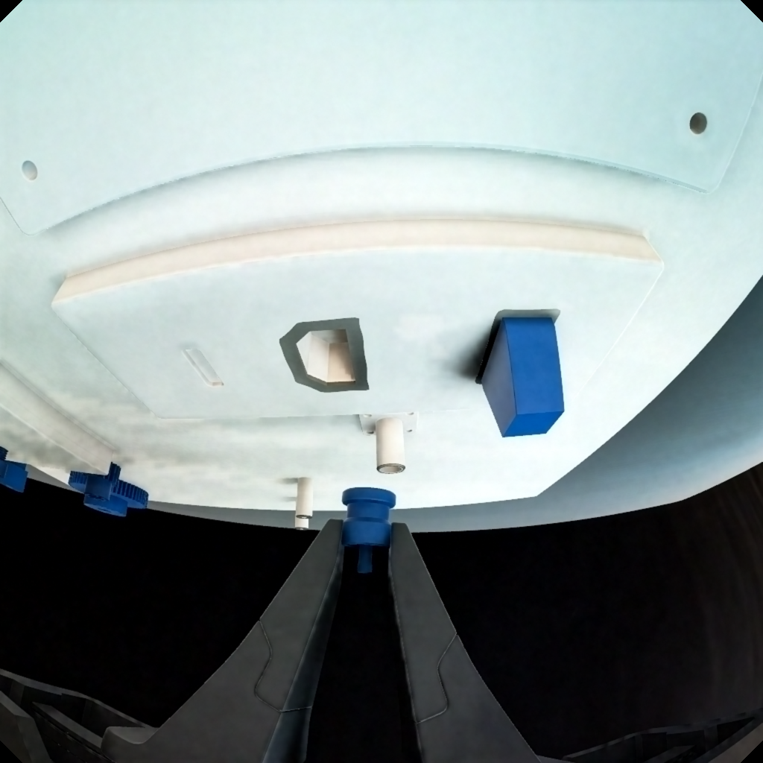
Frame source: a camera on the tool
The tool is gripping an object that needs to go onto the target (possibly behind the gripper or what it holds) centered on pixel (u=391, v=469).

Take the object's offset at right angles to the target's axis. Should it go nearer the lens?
No

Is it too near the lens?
Yes

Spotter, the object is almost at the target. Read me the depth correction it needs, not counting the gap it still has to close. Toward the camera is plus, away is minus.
-4 mm

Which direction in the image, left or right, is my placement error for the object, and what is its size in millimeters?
Left, 6 mm

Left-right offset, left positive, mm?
6 mm

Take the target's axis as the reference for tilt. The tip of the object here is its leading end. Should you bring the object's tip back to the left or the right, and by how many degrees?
The left, 4°

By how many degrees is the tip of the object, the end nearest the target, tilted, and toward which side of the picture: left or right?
4° to the right

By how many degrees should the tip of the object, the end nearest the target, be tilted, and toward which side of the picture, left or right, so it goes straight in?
4° to the left
